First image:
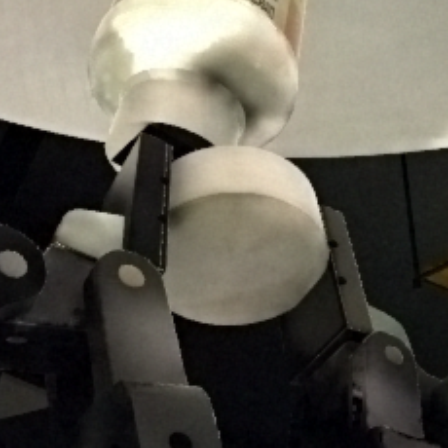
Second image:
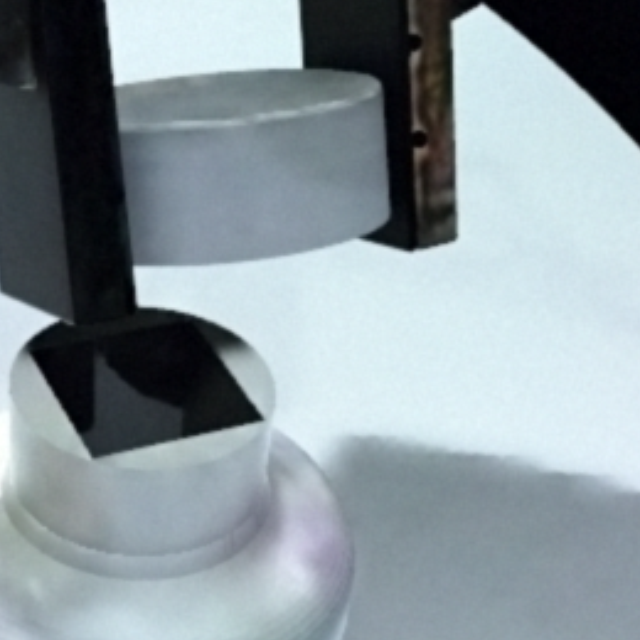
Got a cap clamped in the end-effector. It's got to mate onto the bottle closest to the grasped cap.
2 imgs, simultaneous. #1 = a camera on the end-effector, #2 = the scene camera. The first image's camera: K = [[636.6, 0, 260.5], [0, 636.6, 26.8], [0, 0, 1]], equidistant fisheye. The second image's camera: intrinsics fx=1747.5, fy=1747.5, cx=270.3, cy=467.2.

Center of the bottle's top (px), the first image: (166, 163)
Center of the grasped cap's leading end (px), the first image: (229, 217)
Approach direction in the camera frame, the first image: [0.14, -0.67, 0.73]
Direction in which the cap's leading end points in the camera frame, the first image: [-0.09, -0.40, 0.91]
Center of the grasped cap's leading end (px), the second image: (224, 225)
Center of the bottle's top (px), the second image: (143, 383)
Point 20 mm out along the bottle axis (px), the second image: (153, 236)
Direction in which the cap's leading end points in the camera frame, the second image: [0.08, 0.94, 0.34]
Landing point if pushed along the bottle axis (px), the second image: (215, 312)
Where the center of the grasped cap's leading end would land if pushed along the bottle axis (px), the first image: (238, 171)
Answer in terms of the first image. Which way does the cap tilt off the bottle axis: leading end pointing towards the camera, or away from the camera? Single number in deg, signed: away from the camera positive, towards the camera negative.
21
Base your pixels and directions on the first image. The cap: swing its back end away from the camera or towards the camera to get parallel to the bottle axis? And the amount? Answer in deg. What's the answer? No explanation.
21° away
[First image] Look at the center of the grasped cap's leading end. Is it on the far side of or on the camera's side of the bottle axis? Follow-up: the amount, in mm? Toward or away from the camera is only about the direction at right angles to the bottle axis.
3.7 mm to the camera's side
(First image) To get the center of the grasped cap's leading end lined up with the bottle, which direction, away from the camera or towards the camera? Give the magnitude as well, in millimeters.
3.7 mm away
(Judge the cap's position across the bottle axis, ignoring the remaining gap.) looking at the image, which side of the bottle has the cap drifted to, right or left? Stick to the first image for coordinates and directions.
right
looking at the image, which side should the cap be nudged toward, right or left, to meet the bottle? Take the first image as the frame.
left
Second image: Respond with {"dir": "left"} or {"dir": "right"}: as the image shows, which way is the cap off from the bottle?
{"dir": "right"}
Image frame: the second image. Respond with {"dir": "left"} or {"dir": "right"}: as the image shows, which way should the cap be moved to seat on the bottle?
{"dir": "left"}
